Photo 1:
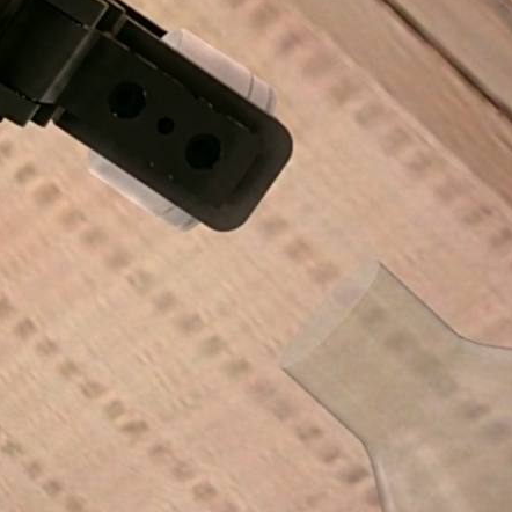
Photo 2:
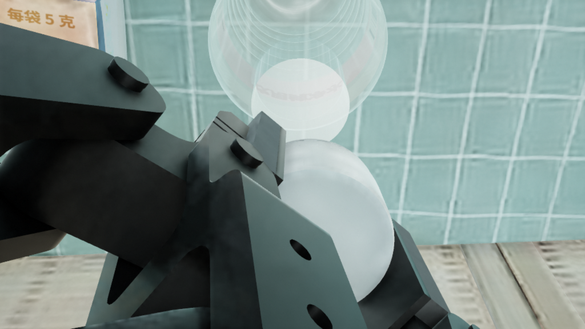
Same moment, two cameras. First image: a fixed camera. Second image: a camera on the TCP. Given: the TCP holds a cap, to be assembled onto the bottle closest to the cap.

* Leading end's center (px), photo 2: (309, 205)
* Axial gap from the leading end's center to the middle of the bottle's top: 31.3 mm
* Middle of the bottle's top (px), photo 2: (300, 106)
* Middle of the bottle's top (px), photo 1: (329, 314)
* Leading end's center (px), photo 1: (227, 160)
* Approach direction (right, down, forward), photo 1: [0.73, 0.67, 0.11]
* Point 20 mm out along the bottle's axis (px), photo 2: (301, 138)
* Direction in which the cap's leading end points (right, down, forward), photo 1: [0.82, 0.54, 0.21]
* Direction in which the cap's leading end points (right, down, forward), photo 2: [-0.01, -0.30, 0.96]
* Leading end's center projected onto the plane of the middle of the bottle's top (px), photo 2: (305, 143)
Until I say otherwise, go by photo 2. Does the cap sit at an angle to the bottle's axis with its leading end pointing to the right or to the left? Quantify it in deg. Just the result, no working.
Left, 1°
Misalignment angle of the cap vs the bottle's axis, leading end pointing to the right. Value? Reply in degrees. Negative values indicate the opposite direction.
-1
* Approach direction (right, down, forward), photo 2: [0.00, -0.47, 0.88]
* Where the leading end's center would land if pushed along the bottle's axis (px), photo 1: (352, 276)
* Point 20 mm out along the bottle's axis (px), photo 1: (247, 239)
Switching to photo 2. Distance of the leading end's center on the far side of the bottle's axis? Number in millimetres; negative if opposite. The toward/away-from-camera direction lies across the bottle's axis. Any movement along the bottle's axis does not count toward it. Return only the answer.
11.1
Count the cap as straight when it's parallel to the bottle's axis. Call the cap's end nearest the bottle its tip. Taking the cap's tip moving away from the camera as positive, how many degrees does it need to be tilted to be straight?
-11°
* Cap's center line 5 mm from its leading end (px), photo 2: (309, 213)
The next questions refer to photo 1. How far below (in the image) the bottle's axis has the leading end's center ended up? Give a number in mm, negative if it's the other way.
-7.9
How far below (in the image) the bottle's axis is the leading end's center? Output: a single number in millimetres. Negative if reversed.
-7.9
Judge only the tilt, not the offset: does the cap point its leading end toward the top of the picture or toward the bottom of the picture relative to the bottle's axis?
Up
